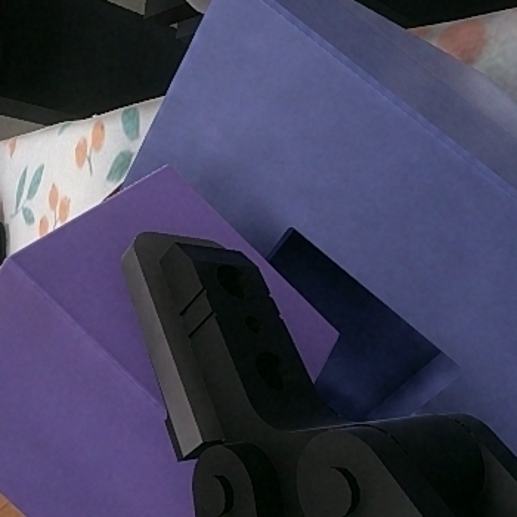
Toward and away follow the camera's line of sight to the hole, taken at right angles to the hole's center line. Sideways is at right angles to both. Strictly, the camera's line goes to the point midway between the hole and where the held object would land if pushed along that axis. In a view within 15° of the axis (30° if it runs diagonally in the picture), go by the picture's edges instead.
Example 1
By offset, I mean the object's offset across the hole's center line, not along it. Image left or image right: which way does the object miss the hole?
Image left
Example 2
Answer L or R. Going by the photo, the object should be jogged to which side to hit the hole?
R
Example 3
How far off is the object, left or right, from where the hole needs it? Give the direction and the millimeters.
30.5 mm left
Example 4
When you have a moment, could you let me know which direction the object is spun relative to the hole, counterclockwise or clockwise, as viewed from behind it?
Clockwise
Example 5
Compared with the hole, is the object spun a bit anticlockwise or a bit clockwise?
clockwise
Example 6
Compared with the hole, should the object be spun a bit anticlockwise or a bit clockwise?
anticlockwise
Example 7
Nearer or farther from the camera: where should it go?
farther
